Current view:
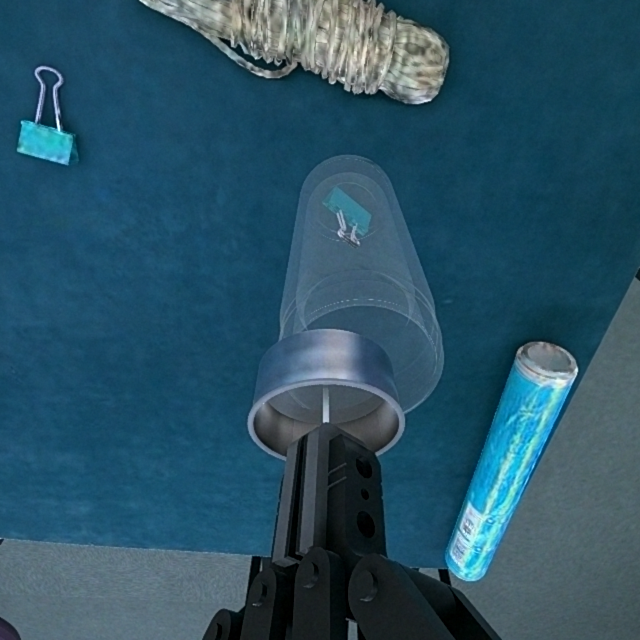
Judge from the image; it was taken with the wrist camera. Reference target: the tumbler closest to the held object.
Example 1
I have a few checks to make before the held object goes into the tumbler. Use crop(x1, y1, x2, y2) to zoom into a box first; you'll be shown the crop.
crop(100, 170, 480, 550)
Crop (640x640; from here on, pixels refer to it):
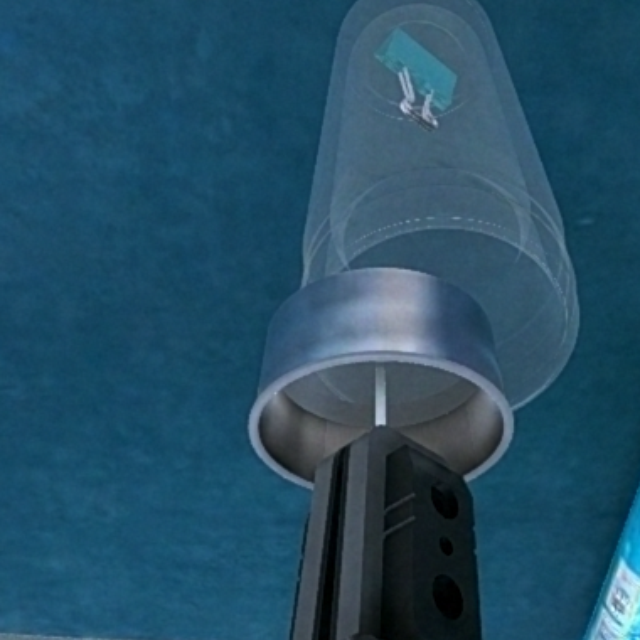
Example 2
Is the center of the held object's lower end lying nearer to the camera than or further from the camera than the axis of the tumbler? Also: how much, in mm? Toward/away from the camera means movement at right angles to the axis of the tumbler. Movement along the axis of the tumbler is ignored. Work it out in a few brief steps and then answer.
Leading end at [379, 345], tumbler at [439, 333]
Gap along the axis ≈ 8.2 mm
Pushed straight in, it lands at [380, 321]
Its miss has a component of 14.2 px nearer to the camera
Scale that way ≈ 3.54 px/mm
Offset = 14.2 / 3.54 = 4.0 mm
Final answer: 4.0 mm nearer
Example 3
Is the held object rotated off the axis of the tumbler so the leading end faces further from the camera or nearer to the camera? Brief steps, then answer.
Leading end at [379, 345]
10 mm back along its center line: [380, 384]
If it were straight, that would be at [379, 378]
The difference has a component of 7.3 px further from the camera
At about 3.71 px/mm, that's 7.3 / 3.71 = 2.0 mm
Its back end leans asin(2.0 / 10) = 12° that way, so its leading end points nearer to the camera
Final answer: Nearer
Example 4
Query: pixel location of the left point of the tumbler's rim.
[316, 337]
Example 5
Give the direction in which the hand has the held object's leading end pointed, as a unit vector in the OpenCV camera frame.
[0.00, -0.70, 0.71]
